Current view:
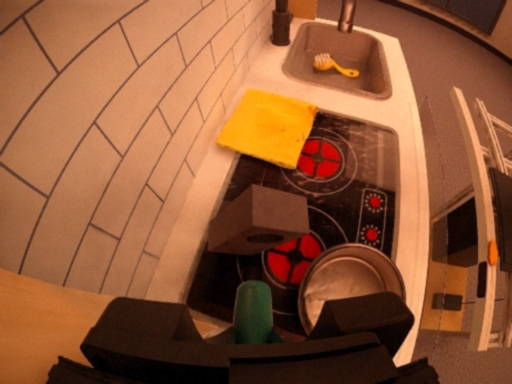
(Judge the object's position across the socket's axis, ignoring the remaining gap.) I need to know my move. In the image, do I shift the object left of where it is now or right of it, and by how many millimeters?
Right of it, 8 mm

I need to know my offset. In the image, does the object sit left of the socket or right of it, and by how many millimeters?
Left of it, 8 mm

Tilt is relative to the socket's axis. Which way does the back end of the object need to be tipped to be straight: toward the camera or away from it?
The back end needs to be tipped away from the camera.
